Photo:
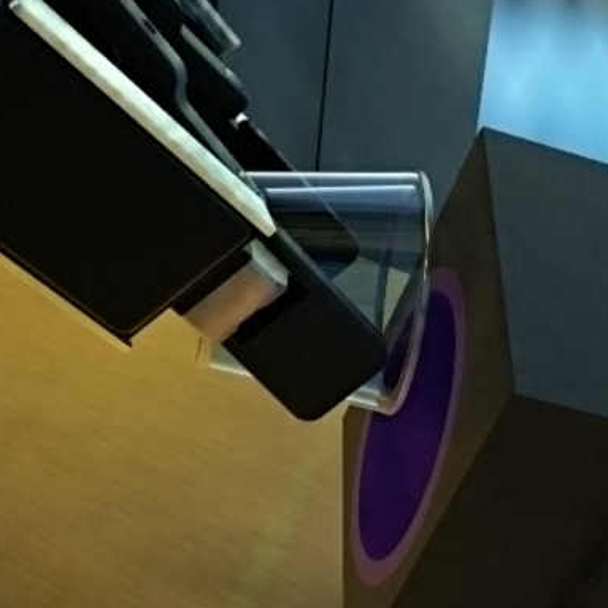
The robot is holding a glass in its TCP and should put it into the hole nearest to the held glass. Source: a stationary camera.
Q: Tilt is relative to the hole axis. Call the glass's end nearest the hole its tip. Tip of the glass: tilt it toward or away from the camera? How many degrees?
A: Away, 3.7°
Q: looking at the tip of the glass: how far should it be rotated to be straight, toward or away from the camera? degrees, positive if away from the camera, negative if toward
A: +3.7°
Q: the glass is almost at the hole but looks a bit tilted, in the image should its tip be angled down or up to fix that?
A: its tip should be angled down.
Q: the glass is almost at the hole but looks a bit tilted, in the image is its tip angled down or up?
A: its tip is angled up.
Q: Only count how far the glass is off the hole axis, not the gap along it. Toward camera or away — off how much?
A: 5.8 mm away from the camera.
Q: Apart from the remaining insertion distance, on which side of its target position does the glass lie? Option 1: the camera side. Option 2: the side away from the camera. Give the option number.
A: 2
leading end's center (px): (405, 293)
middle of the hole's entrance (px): (404, 424)
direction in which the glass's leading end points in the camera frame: [0.97, 0.11, 0.23]
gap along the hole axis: 4.9 mm
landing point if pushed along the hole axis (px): (428, 299)
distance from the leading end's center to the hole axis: 26.1 mm
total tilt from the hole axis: 8.4 degrees
